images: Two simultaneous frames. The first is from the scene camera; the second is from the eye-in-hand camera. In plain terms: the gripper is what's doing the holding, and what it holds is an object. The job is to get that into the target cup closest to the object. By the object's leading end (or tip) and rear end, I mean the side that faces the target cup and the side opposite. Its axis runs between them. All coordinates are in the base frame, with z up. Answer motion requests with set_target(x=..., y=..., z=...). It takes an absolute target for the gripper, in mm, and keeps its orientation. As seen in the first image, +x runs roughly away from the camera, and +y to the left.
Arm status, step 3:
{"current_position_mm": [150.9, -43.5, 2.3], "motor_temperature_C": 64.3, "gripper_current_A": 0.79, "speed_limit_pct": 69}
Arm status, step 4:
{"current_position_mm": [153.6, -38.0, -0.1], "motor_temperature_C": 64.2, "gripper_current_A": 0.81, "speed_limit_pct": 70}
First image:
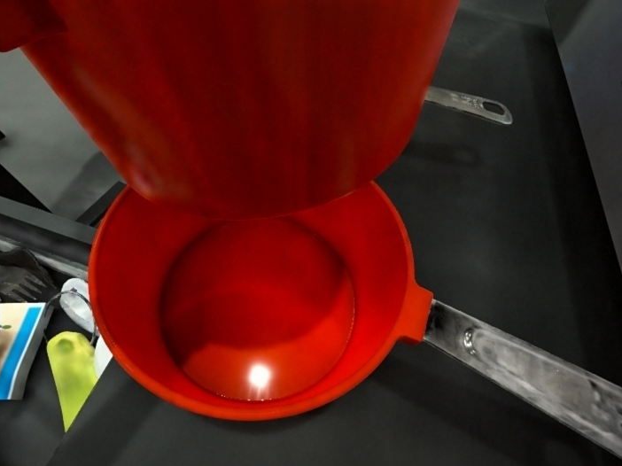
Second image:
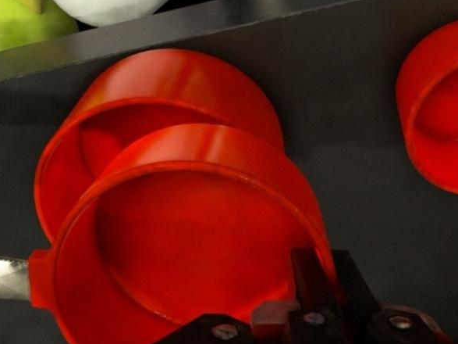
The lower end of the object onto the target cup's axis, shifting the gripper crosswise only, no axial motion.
set_target(x=132.7, y=-34.6, z=-0.1)
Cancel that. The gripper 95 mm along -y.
set_target(x=153.6, y=-133.0, z=-0.1)
